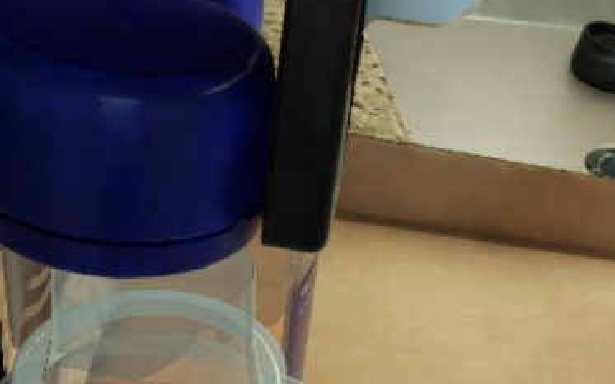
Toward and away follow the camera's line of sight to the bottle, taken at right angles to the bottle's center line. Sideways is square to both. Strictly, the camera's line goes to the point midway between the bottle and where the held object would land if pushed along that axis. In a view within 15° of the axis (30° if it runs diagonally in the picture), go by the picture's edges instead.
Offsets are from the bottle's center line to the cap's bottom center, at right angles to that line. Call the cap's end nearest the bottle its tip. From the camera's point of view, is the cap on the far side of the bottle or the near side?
The near side
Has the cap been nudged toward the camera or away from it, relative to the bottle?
Toward it
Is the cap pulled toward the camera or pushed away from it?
pulled
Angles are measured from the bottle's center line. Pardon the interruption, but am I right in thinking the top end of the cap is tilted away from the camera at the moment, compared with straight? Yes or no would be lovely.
Yes
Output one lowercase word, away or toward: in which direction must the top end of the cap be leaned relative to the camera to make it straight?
toward
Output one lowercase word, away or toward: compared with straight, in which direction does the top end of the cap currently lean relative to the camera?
away
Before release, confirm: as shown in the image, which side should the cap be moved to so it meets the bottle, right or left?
Right
